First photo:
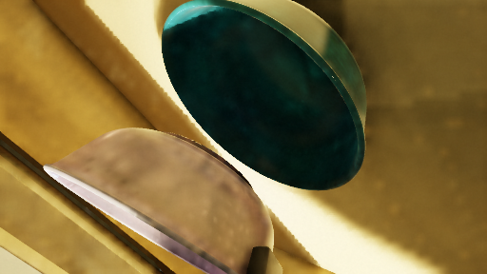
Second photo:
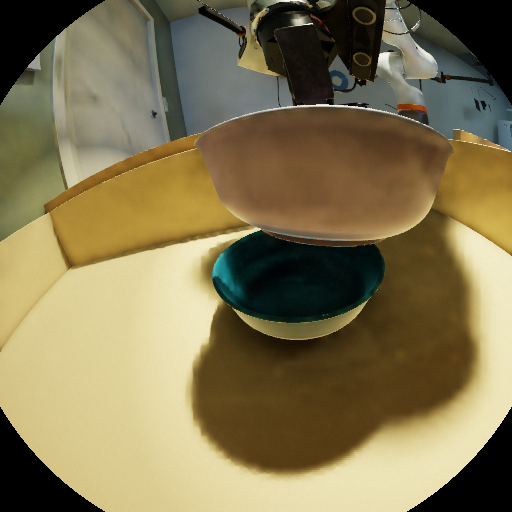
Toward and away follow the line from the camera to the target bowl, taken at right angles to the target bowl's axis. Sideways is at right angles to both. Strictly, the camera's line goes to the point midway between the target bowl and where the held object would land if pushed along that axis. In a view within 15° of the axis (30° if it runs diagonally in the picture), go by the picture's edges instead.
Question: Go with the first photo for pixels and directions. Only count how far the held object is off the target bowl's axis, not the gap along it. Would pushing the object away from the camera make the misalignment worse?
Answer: Yes
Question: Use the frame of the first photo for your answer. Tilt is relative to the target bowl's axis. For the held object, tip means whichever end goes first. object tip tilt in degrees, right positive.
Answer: -8
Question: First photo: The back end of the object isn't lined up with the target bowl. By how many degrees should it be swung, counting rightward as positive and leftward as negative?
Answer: -8°
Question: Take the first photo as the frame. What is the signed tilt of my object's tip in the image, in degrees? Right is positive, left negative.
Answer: -8°
